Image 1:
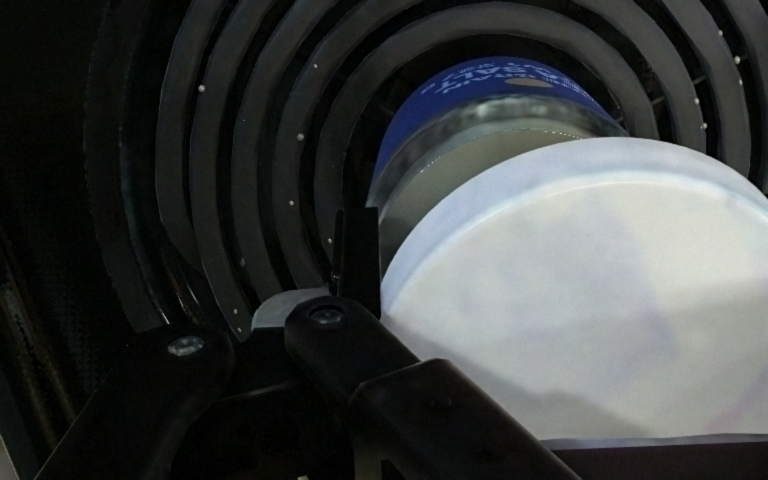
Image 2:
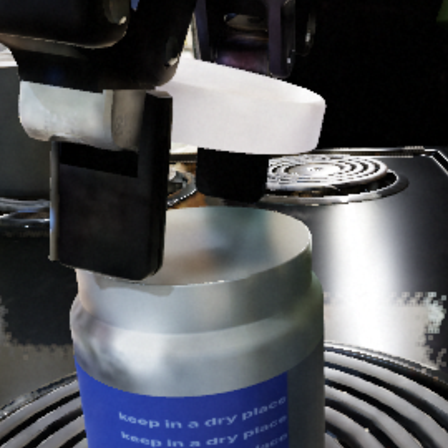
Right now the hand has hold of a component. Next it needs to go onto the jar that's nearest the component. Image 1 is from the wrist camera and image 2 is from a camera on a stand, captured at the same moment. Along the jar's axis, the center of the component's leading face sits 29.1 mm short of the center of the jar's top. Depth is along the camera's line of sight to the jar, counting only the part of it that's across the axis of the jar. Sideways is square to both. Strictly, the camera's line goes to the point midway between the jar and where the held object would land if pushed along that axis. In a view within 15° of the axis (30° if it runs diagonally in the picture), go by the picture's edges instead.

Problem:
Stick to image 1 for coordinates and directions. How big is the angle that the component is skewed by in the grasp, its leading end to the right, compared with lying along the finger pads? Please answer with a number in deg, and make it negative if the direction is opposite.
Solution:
-1
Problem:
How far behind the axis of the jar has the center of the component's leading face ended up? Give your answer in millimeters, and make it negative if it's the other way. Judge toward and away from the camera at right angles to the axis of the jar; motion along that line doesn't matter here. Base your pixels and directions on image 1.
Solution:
0
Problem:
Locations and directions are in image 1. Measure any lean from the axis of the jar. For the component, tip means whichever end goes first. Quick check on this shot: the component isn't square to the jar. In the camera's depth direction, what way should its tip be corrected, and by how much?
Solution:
Away from the camera, 14°
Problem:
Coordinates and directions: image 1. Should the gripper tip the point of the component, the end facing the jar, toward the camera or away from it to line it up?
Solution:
Away from it
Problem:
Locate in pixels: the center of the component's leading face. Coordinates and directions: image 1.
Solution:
(581, 328)
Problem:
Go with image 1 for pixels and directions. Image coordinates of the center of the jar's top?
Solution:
(523, 282)
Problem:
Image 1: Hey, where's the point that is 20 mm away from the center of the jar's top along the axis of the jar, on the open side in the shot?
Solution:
(535, 322)
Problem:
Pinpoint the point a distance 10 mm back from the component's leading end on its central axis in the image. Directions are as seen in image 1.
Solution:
(596, 368)
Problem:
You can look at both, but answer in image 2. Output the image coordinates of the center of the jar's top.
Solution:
(196, 237)
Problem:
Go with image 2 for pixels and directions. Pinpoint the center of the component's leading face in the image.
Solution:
(186, 116)
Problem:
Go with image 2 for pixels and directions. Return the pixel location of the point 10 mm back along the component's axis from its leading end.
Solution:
(193, 75)
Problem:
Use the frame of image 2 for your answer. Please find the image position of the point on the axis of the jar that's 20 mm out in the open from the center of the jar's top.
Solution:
(189, 158)
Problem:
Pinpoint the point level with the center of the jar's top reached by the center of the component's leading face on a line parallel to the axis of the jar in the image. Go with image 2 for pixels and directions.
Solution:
(196, 229)
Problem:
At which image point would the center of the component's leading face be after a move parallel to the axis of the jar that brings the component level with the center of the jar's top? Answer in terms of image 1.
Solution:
(556, 268)
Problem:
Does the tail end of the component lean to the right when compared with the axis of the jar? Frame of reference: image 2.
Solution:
yes
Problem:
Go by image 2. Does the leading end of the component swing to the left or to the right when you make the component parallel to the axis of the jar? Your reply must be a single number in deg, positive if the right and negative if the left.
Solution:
14
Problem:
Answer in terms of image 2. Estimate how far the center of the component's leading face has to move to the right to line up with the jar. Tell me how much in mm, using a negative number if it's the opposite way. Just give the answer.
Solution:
0
